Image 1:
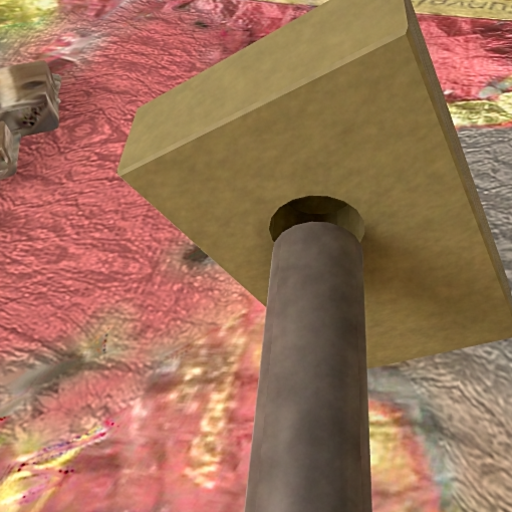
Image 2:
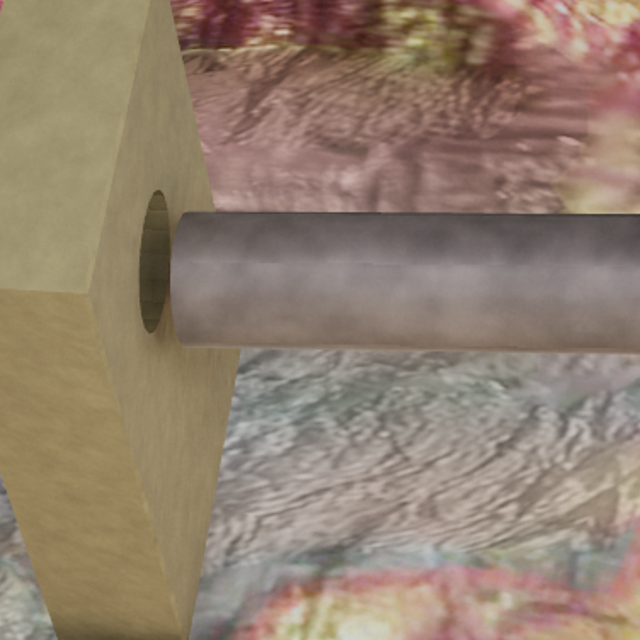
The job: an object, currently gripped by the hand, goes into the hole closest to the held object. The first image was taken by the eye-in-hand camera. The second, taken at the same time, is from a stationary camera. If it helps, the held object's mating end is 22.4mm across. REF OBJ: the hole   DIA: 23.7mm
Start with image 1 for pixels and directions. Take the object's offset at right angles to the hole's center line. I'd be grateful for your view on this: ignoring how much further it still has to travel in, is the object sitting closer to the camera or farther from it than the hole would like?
farther
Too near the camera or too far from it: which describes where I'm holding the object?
Too far from it.
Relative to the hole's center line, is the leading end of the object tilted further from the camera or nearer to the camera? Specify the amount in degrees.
4° further
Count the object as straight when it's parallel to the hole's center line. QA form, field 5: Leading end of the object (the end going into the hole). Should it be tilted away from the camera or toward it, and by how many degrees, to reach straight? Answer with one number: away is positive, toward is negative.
-4°
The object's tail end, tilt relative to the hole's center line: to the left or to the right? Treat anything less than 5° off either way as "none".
none
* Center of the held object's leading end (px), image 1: (317, 255)
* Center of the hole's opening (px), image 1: (316, 230)
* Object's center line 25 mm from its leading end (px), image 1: (314, 340)
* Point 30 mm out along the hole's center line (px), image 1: (315, 336)
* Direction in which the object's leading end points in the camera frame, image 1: [0.03, -0.81, 0.59]
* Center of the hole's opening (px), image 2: (154, 261)
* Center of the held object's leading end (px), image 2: (186, 279)
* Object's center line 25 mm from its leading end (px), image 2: (337, 280)
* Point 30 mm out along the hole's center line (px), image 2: (336, 272)
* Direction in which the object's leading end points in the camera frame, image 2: [-0.98, -0.01, 0.21]
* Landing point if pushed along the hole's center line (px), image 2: (155, 277)
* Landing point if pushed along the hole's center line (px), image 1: (317, 239)
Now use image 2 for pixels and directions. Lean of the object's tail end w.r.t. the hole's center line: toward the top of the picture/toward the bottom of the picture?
Up
